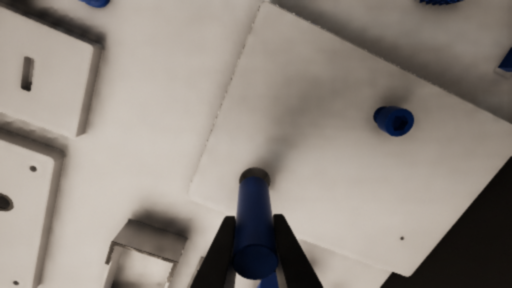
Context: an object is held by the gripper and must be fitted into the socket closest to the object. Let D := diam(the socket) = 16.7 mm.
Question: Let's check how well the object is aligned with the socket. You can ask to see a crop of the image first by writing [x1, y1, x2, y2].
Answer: [170, 120, 330, 280]
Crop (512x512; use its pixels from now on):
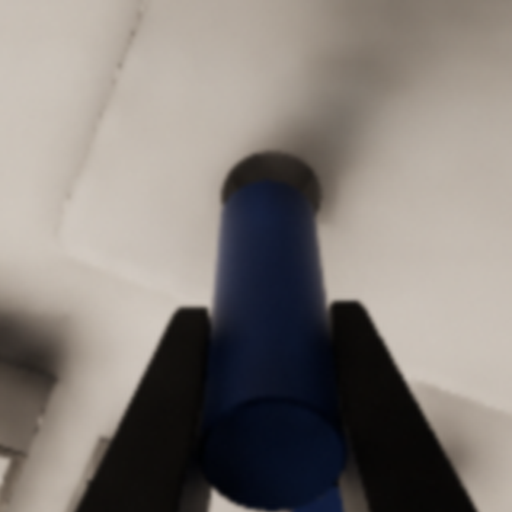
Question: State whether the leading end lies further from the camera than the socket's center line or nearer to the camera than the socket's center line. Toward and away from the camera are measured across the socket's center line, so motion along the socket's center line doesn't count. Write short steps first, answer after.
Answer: Leading end at [267, 222], socket at [271, 197]
Gap along the axis ≈ 2.7 mm
Pushed straight in, it lands at [267, 214]
Its miss has a component of 16.6 px further from the camera
Scale that way ≈ 5.24 px/mm
Offset = 16.6 / 5.24 = 3.2 mm
Final answer: further
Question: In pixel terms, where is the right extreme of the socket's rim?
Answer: [321, 196]
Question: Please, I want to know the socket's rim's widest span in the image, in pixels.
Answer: 100 px
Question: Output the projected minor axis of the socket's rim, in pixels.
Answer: 89 px
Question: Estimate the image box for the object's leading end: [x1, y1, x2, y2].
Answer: [219, 179, 315, 263]
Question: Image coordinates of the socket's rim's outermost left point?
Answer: [221, 197]
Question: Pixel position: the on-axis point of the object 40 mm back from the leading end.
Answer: [272, 397]
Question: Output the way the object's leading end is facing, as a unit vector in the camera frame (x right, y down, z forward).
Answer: [-0.02, -0.34, 0.94]
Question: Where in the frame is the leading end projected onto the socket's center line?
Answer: [271, 205]
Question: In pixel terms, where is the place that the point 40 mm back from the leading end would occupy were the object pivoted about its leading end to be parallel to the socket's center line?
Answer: [268, 394]
